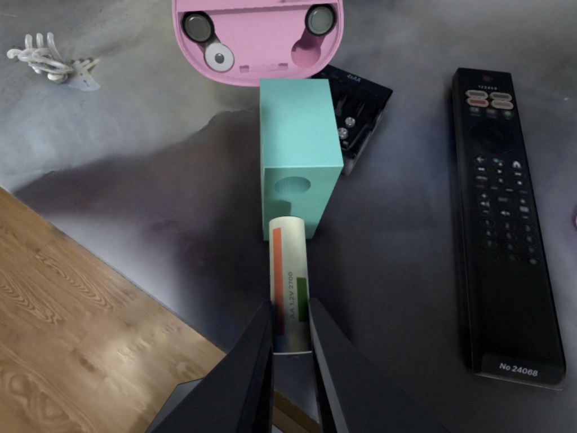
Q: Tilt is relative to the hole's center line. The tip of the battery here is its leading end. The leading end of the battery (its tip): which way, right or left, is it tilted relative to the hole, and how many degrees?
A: Right, 1.8°

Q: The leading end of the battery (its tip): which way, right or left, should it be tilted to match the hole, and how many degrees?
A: Left, 1.8°

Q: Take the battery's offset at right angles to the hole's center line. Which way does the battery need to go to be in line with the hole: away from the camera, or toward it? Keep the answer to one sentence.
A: It needs to go away from the camera.

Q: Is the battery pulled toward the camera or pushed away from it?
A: pulled

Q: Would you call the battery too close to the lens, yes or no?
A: Yes

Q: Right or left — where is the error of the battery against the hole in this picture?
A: Left

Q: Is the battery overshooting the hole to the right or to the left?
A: left

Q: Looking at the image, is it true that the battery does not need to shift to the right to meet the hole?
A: No

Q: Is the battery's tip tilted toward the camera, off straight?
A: Yes.

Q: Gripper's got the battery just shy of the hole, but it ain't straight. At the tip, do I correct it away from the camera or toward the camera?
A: Away

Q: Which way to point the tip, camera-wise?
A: Away from the camera.
